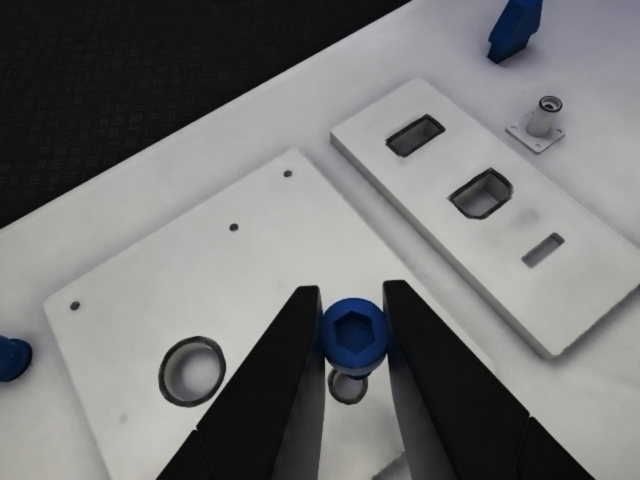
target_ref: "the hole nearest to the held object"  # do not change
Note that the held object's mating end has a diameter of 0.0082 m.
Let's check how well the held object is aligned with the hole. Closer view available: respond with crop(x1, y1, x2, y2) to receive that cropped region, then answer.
crop(310, 310, 420, 420)
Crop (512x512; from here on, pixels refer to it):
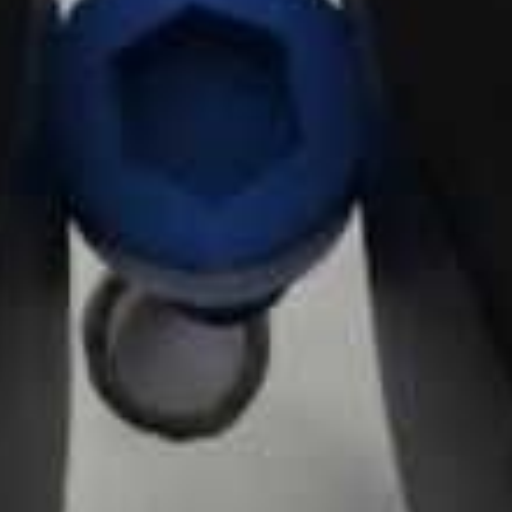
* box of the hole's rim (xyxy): [107, 266, 244, 409]
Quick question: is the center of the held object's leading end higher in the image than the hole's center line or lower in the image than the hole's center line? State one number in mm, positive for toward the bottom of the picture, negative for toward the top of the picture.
-0.2
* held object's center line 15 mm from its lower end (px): [211, 175]
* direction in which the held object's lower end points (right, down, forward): [0.10, 0.46, 0.88]
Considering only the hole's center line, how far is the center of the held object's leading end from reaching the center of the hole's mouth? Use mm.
Hard to tell from nearly end-on: about 20 to 35 mm. A side view would help.
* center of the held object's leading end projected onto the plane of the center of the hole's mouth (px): [217, 333]
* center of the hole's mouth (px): [175, 337]
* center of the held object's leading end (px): [218, 242]
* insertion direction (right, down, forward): [0.08, 0.45, 0.89]
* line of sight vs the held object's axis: 11°
